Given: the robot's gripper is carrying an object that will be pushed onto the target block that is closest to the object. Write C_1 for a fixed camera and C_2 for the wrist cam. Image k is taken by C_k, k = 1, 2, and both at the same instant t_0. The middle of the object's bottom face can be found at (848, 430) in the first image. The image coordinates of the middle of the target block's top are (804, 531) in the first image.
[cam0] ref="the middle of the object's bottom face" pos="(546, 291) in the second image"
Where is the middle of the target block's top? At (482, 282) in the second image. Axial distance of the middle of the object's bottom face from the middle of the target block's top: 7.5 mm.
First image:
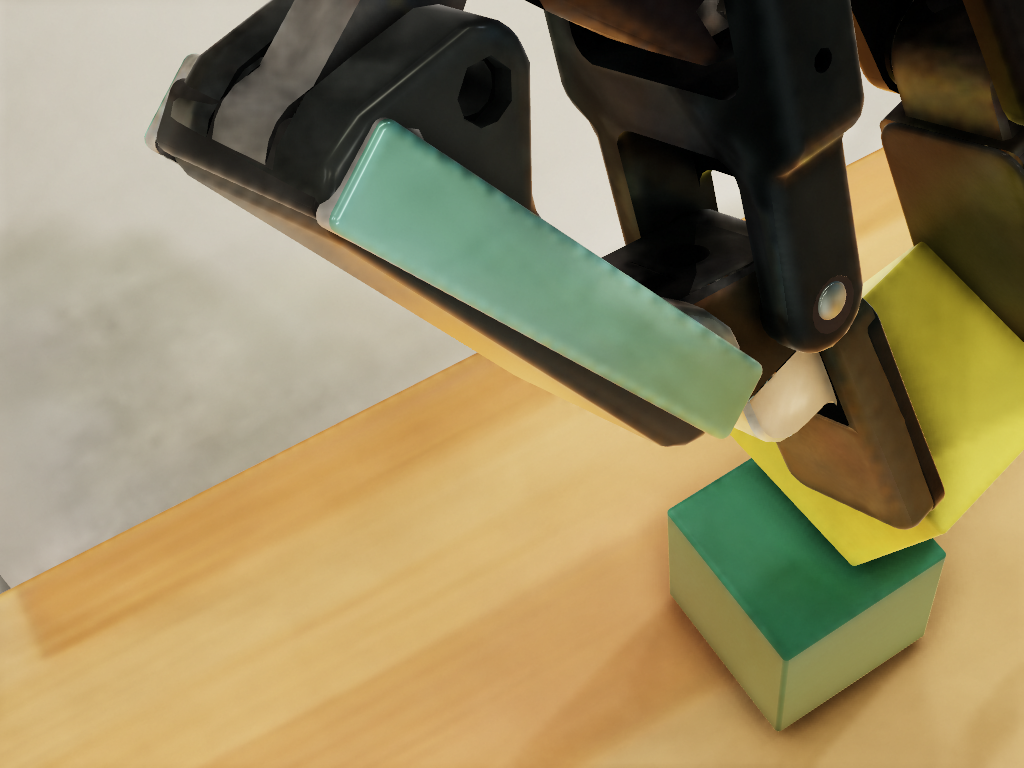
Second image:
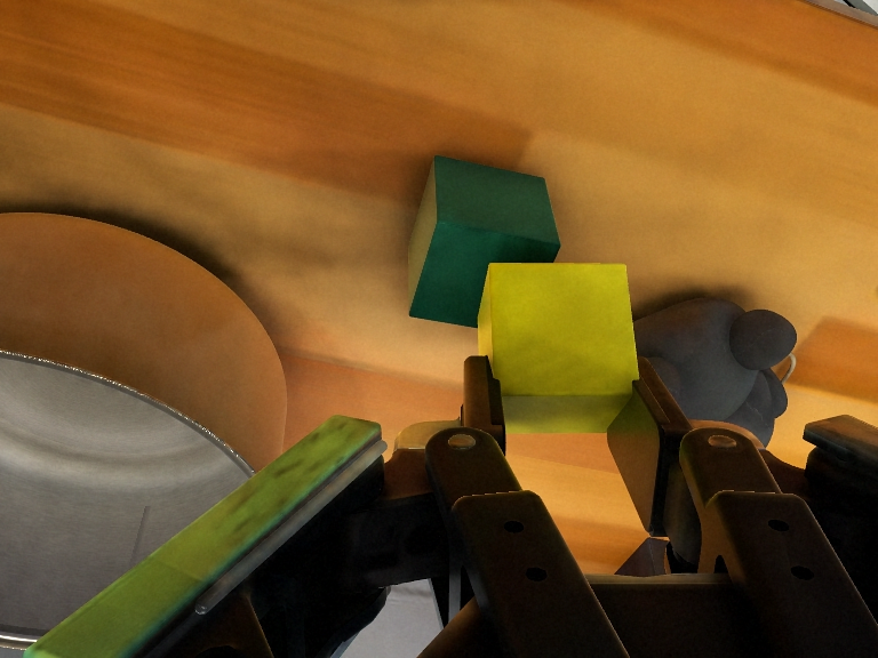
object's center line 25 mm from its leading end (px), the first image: (923, 388)
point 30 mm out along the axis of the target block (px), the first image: (816, 426)
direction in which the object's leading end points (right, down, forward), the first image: [-0.21, 0.25, 0.95]
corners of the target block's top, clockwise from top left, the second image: (437, 220), (563, 245), (521, 337), (407, 318)
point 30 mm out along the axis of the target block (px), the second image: (492, 374)
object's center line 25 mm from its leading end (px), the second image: (554, 397)
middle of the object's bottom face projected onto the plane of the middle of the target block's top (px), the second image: (542, 270)
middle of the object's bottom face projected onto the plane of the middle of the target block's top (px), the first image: (844, 455)
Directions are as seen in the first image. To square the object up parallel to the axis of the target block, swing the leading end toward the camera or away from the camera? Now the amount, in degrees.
toward, 14.0°
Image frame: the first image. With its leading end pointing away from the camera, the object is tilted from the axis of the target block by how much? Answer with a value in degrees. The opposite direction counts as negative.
14.0
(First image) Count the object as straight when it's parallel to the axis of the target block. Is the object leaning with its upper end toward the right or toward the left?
Its upper end is leaning toward the right.
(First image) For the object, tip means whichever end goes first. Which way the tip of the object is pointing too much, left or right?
It points too much to the left.
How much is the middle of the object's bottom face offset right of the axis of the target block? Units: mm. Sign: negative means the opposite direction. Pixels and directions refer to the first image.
4
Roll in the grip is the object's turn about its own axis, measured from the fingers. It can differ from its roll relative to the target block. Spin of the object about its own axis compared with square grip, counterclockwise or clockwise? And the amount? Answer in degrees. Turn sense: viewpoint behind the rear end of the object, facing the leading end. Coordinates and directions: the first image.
clockwise, 0.7°
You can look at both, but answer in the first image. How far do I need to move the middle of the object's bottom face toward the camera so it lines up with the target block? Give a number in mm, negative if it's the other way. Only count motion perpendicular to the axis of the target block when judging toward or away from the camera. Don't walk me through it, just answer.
14
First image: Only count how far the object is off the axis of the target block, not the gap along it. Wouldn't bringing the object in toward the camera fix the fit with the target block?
Yes
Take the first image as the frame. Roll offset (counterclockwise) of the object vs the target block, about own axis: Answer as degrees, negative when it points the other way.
12.7
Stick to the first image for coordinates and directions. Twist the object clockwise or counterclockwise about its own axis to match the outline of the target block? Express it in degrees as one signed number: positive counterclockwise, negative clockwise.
-12.7
